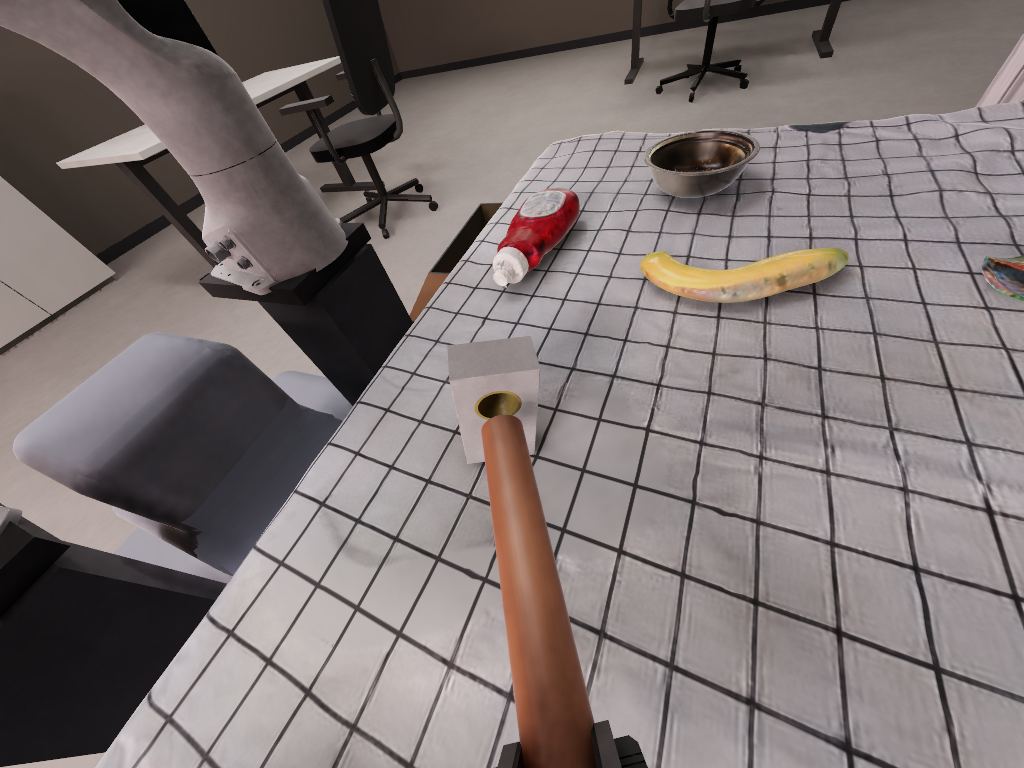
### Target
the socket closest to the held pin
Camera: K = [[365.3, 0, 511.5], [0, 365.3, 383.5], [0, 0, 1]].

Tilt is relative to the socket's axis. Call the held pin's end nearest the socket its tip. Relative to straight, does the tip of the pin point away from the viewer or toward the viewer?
away

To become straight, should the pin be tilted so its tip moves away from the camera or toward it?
It should be tilted so its tip moves toward the camera.

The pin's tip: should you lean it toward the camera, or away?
toward
